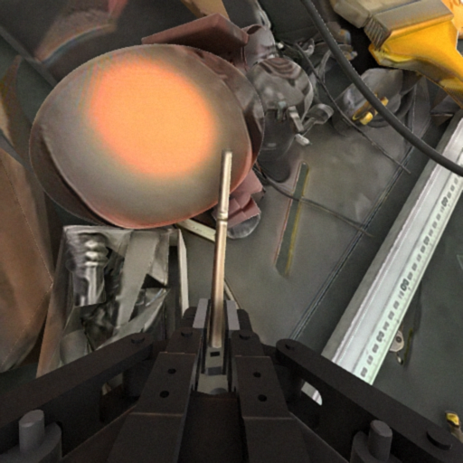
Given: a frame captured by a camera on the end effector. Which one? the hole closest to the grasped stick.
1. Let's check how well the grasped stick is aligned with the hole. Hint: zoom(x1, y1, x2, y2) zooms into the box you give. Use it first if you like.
zoom(150, 300, 280, 430)
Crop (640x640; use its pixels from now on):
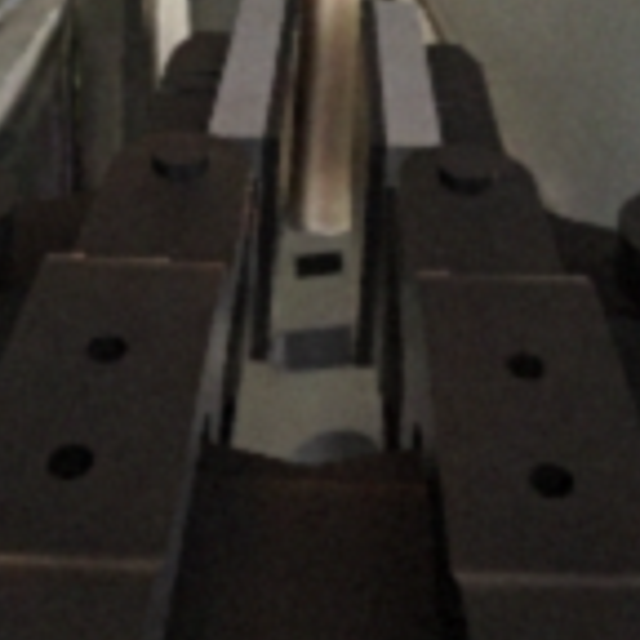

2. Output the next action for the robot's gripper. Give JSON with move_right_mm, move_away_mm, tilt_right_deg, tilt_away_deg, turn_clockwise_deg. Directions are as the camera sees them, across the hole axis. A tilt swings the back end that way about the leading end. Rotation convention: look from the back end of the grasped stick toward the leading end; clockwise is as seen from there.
{"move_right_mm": 0.2, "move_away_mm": 1.8, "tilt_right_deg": -7, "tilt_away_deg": 1, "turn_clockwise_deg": -1}

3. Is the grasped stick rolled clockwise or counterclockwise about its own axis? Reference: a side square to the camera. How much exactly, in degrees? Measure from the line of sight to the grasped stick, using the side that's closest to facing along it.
Counterclockwise, 3 deg

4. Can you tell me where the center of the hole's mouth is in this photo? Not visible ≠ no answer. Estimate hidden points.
[327, 347]

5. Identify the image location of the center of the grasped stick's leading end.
[317, 225]

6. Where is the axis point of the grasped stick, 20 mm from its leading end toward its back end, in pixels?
[327, 58]

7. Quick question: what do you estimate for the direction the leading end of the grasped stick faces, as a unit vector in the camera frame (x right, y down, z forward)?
[-0.06, 1.00, 0.01]

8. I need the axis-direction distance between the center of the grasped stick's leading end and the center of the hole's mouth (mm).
15.7 mm

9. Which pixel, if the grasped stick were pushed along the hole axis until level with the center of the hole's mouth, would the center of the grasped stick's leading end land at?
[325, 356]
